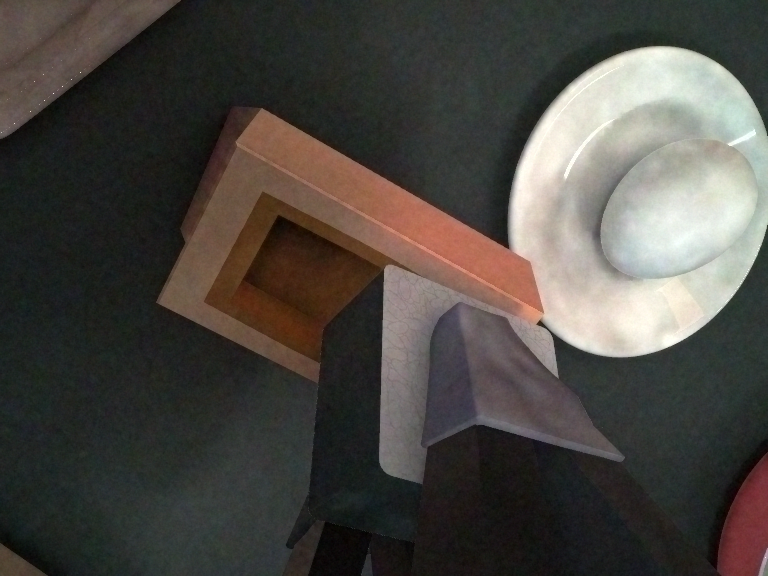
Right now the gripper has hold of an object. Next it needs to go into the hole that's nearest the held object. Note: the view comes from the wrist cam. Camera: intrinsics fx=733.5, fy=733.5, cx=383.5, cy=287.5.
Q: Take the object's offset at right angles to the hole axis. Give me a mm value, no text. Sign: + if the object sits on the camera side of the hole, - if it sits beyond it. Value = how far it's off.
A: 3.0
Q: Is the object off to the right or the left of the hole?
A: It's off to the right.
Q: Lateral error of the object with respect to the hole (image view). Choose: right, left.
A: Right
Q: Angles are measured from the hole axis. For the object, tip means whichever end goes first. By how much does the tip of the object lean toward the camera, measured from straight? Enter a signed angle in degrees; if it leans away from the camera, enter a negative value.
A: 24°
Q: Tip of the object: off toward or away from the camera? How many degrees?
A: Toward, 24°
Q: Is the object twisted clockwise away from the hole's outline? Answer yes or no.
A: Yes
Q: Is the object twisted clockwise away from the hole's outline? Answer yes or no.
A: Yes
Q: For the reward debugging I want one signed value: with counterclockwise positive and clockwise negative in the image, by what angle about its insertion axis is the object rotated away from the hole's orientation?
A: -3°
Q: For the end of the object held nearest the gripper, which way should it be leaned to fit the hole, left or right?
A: left
